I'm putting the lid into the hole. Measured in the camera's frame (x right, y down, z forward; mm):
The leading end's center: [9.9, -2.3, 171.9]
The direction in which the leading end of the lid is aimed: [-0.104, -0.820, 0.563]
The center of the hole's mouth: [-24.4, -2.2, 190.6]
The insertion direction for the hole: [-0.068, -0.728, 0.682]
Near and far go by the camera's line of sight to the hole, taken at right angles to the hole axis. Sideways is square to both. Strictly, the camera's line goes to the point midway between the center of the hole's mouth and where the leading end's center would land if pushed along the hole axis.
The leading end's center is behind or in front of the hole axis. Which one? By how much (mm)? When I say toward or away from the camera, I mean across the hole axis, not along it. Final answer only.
13.4 mm in front

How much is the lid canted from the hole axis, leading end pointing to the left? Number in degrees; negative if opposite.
2.0

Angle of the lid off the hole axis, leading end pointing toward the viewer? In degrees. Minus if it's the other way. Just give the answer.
8.7

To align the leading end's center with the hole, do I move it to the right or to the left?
Left
